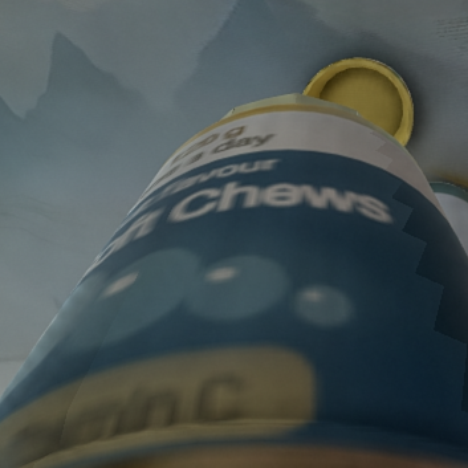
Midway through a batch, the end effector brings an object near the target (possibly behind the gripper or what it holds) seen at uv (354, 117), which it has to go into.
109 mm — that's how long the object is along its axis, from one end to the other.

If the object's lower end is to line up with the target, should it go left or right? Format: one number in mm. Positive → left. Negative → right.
3.6
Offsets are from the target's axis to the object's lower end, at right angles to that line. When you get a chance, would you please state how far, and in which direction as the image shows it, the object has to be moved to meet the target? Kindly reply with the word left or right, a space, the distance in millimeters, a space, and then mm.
left 3.6 mm
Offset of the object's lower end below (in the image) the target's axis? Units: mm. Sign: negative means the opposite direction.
-9.0
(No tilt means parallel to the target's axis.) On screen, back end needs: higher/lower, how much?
Higher, 6°
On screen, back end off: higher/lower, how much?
Lower, 6°
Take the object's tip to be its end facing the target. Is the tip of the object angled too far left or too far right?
Too far left
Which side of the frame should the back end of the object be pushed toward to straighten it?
Left
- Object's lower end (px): (293, 197)
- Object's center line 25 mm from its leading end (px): (291, 254)
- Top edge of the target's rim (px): (355, 63)
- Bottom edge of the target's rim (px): (354, 168)
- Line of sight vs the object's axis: 27 deg
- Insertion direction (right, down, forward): [0.17, -0.26, 0.95]
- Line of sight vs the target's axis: 14 deg
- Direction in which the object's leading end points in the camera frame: [-0.06, -0.37, 0.93]
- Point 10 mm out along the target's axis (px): (352, 121)
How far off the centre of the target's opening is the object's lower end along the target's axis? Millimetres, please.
Unclear when looking along the axis: about 136 to 163 mm. A side view would settle it.
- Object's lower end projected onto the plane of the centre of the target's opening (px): (361, 100)
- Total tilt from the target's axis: 15 deg
